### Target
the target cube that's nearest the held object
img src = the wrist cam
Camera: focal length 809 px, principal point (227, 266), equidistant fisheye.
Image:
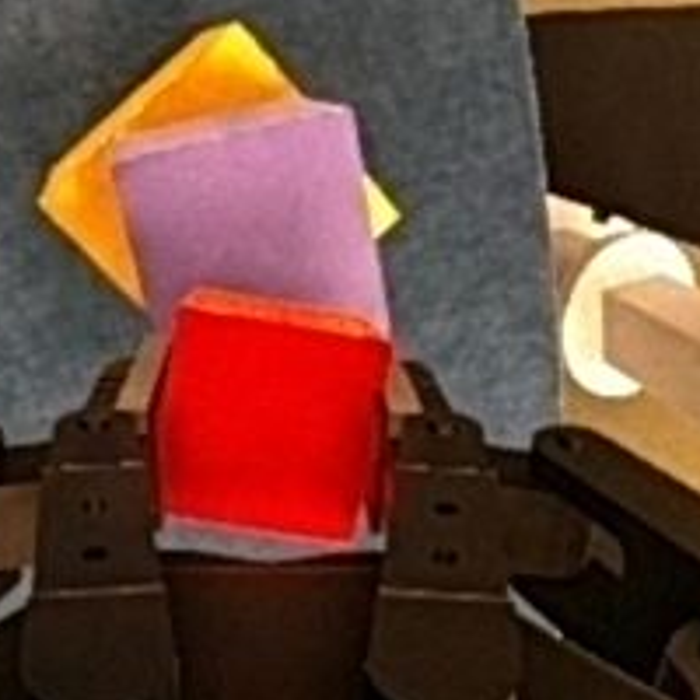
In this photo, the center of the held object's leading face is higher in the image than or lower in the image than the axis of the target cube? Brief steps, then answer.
Leading end at (267, 387), target cube at (258, 253)
Gap along the axis ≈ 9.9 mm
Pushed straight on, it lands at (258, 369)
Its miss has a component of 116.1 px toward the bottom of the picture
Scale that way ≈ 4.59 px/mm
Offset = 116.1 / 4.59 = 25.3 mm
=> lower
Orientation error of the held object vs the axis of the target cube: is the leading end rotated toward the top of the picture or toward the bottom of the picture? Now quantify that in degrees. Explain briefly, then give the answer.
Leading end at (267, 387)
30 mm back along its center line: (267, 423)
If it were straight, that would be at (302, 455)
The difference has a component of 31.6 px toward the top of the picture
At about 5.34 px/mm, that's 31.6 / 5.34 = 5.9 mm
Its rear end leans asin(5.9 / 30) = 11° that way, so its leading end points toward the bottom of the picture
=> down, 11 deg
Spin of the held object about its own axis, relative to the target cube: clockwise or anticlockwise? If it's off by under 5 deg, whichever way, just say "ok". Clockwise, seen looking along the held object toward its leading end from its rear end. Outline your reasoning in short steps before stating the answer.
Across its leading end, its midline runs from (182, 372) to (351, 400)
Matched to the target cube, that would run from (183, 405) to (351, 368)
So it's rolled about 22° clockwise
=> clockwise
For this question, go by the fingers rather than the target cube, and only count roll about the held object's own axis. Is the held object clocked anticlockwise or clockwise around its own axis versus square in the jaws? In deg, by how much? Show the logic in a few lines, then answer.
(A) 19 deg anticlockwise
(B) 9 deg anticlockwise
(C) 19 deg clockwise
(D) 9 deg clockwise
Across its leading end, its midline runs from (182, 372) to (351, 400)
Square in the fingers, that would run from (181, 386) to (353, 387)
So it's rolled about 9° clockwise
=> D
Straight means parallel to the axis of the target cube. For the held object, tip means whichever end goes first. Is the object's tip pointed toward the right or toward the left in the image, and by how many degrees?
Toward the right, 11°
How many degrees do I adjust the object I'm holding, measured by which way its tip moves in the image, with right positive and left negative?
-11°
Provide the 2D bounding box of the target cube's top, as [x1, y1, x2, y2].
[108, 106, 392, 394]
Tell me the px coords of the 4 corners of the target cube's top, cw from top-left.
(108, 163), (353, 106), (392, 334), (167, 394)
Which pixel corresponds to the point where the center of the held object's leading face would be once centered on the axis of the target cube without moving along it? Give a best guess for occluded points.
(268, 265)
